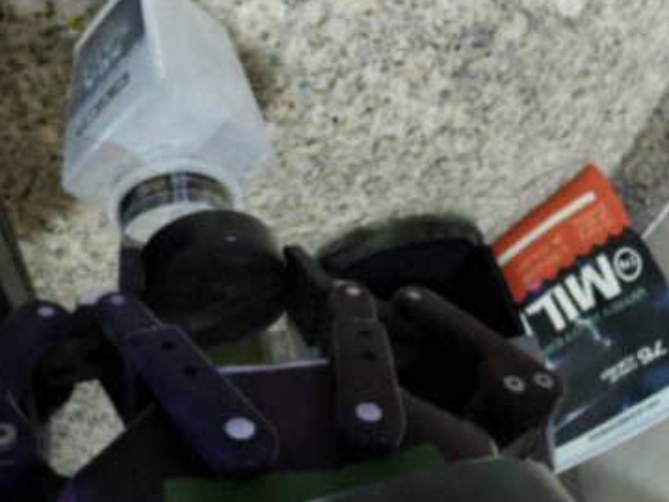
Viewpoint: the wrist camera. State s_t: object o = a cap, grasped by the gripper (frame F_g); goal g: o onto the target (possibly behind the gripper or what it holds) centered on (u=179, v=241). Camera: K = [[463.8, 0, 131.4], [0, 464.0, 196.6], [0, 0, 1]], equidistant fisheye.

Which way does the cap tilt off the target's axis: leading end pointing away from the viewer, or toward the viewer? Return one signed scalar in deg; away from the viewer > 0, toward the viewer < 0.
+13.2
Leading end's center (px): (209,266)
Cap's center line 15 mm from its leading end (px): (215,295)
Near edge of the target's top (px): (171,200)
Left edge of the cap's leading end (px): (138,277)
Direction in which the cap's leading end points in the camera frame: [-0.01, -0.58, 0.82]
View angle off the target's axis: 54.5°
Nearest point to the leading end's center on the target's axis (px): (183,267)
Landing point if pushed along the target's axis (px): (205,240)
